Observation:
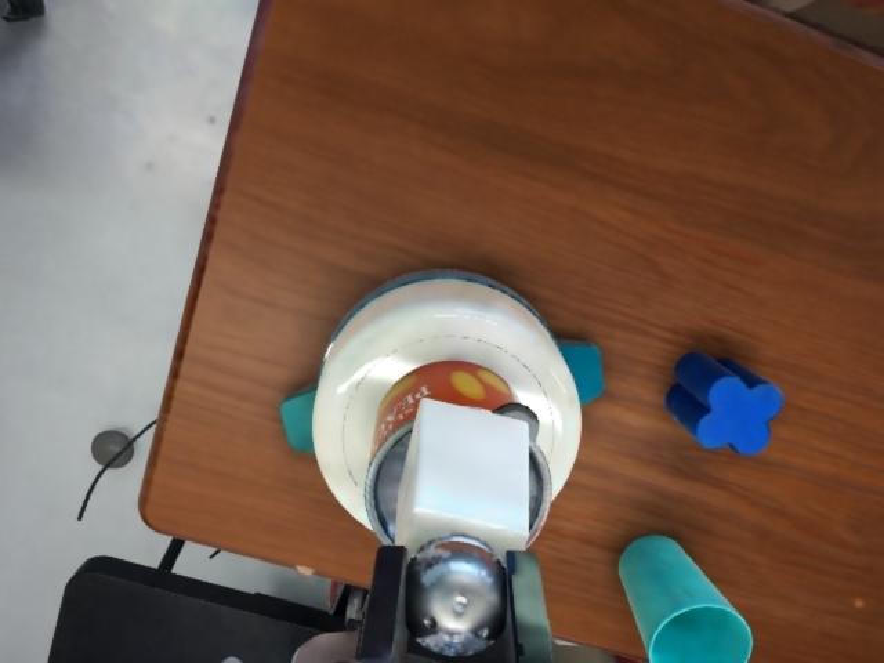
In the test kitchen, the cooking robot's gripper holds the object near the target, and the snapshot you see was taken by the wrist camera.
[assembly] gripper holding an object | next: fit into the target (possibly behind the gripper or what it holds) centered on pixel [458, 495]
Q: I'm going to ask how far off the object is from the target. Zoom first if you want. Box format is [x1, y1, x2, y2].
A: [240, 183, 720, 663]
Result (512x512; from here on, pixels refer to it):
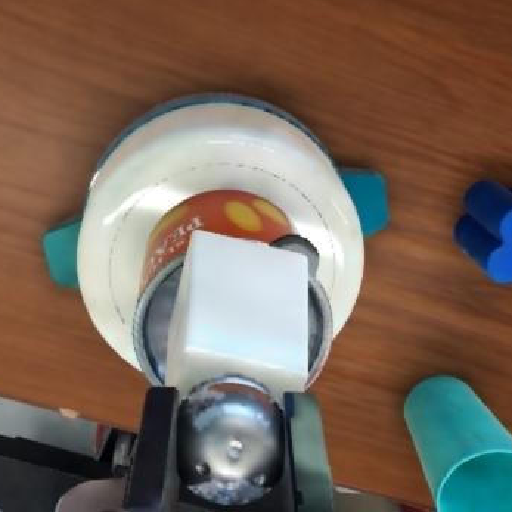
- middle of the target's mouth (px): [233, 334]
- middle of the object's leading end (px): [237, 291]
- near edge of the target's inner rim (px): [221, 251]
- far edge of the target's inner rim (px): [244, 411]
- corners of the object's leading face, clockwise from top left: [192, 226], [308, 253], [279, 353], [168, 328]
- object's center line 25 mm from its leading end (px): [235, 334]
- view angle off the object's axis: 27 degrees
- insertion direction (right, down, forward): [-0.04, -0.26, 0.96]
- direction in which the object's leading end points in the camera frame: [0.05, -0.27, 0.96]
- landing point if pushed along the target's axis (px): [235, 281]
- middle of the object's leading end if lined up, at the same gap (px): [234, 345]
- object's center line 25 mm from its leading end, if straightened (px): [243, 333]

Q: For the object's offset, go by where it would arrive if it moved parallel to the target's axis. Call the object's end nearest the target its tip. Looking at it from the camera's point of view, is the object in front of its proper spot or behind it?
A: front

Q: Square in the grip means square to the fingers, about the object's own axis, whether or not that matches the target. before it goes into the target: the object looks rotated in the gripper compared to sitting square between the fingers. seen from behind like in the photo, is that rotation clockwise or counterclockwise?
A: clockwise

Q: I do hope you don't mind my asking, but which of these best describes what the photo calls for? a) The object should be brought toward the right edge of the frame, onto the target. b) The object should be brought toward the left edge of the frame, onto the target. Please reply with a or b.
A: b

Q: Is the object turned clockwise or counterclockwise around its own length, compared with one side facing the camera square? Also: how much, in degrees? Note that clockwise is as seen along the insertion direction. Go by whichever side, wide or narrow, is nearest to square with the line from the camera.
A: 11 degrees clockwise

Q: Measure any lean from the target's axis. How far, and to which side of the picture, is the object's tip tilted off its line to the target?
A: 5° to the right

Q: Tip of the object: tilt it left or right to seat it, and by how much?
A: Left by 5°
